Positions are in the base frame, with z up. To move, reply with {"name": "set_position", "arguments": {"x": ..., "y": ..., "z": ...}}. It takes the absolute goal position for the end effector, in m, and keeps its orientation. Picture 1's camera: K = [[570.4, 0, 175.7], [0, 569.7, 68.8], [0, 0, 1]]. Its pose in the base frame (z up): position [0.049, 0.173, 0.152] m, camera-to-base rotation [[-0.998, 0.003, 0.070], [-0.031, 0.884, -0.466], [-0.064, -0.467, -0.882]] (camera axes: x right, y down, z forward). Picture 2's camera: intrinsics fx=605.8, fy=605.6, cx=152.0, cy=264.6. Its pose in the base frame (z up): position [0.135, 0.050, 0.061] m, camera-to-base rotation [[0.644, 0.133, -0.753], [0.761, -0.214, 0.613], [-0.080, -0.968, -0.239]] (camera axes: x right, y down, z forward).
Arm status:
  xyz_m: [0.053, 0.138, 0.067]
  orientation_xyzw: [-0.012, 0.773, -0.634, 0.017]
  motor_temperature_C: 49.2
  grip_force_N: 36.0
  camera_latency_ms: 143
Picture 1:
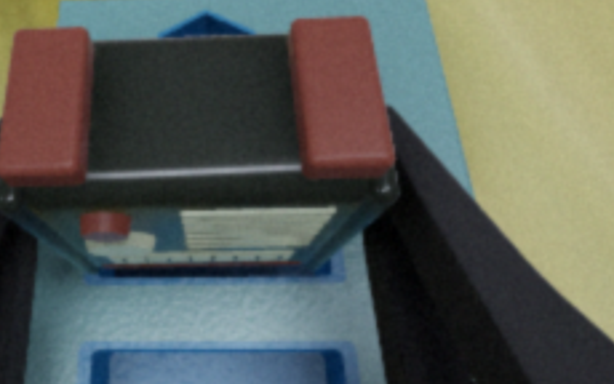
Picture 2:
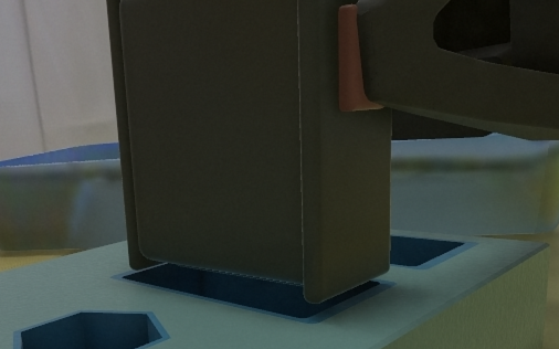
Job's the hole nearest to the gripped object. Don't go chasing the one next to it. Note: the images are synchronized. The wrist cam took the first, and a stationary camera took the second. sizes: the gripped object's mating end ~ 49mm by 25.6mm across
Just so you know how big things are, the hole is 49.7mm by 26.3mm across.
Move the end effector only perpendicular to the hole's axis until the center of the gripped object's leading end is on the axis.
{"name": "set_position", "arguments": {"x": 0.050, "y": 0.138, "z": 0.067}}
